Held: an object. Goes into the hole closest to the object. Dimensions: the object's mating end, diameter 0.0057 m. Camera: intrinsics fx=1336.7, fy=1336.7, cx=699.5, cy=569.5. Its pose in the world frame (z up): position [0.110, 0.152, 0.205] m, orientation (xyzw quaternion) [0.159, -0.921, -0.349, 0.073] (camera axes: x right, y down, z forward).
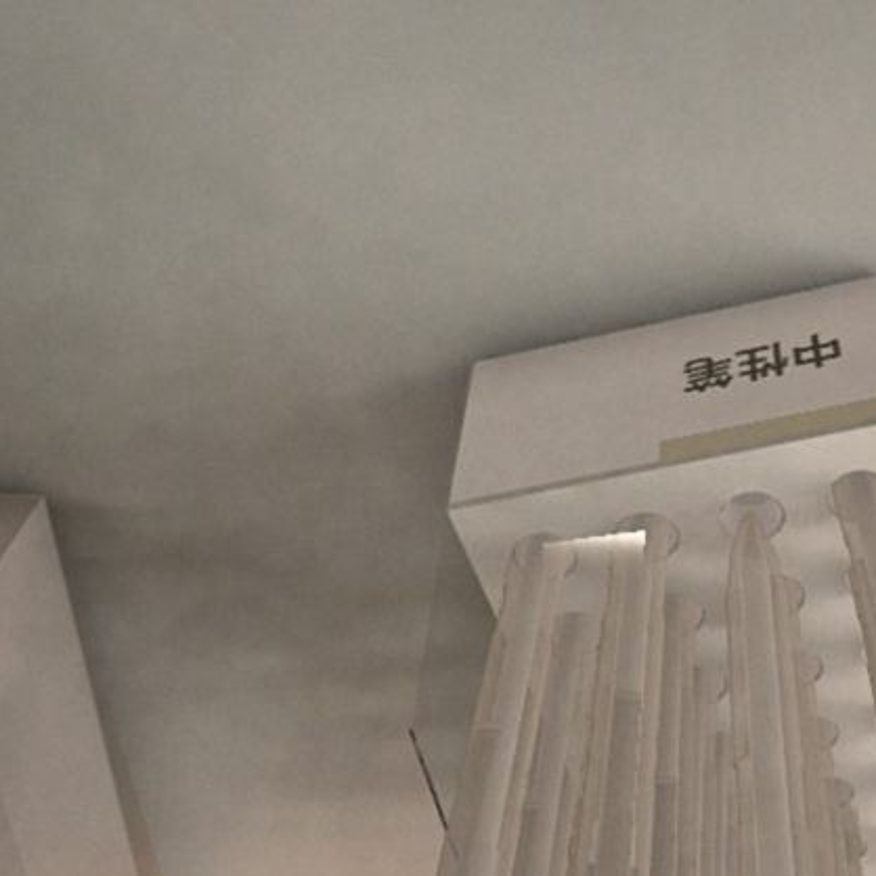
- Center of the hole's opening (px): (752, 517)
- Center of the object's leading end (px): (749, 510)
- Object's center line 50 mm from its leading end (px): (767, 762)
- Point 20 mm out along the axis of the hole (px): (759, 604)
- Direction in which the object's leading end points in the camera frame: [-0.02, -0.68, 0.73]
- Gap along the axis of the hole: 1.4 mm
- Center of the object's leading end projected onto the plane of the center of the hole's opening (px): (749, 504)

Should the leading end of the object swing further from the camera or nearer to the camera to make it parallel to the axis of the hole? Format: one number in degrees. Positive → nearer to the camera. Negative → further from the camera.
-1

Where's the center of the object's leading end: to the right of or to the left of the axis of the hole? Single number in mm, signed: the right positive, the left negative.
-0.2

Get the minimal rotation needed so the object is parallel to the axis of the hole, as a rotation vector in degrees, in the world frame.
[1, 0, 0]

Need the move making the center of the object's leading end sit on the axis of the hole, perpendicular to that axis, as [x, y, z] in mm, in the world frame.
[-1.4, 2.3, 0.0]

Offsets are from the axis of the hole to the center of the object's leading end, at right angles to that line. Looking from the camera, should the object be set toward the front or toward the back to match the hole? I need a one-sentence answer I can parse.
It should be set toward the back.

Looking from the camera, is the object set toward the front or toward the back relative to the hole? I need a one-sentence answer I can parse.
It is set toward the front.

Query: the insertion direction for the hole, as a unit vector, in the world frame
[0.00, 0.00, -1.00]
